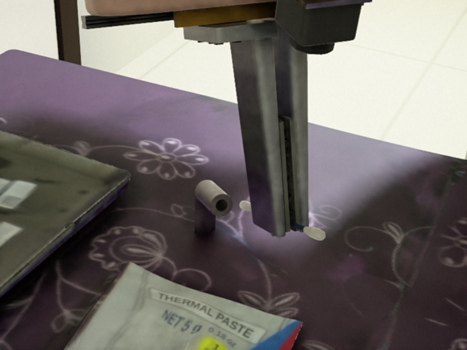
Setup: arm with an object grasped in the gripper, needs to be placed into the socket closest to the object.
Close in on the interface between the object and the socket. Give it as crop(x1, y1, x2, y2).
crop(170, 140, 270, 240)
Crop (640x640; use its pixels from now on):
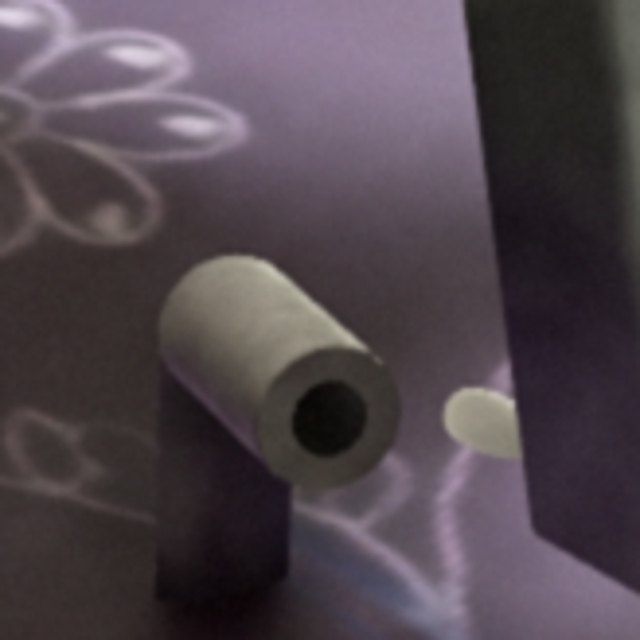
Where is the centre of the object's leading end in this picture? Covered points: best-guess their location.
(456, 410)
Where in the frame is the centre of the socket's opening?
(329, 418)
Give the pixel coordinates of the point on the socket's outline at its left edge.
(291, 423)
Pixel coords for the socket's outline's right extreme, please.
(367, 414)
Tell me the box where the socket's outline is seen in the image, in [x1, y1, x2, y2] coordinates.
[291, 381, 367, 456]
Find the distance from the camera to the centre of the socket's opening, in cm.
42.0 cm
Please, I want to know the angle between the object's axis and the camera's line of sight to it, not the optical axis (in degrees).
26°
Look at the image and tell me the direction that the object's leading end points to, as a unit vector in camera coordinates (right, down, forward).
[-0.40, -0.13, 0.91]
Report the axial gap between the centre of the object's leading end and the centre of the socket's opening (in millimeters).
16.6 mm
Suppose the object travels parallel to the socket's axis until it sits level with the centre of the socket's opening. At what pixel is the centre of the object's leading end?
(381, 345)
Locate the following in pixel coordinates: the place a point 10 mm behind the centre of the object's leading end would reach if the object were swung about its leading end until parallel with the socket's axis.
(504, 451)
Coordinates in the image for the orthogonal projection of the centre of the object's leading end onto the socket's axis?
(402, 486)
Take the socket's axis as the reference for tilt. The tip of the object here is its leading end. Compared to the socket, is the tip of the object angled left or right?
Left.
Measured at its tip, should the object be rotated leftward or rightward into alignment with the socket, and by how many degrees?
Rightward, 3°
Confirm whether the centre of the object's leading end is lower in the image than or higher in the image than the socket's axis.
Higher
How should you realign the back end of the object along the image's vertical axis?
Tilt it down
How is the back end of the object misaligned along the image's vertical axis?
Tilted up
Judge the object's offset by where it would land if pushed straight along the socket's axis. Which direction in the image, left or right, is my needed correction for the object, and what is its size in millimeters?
Left, 4.4 mm
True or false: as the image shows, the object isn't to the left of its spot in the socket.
True
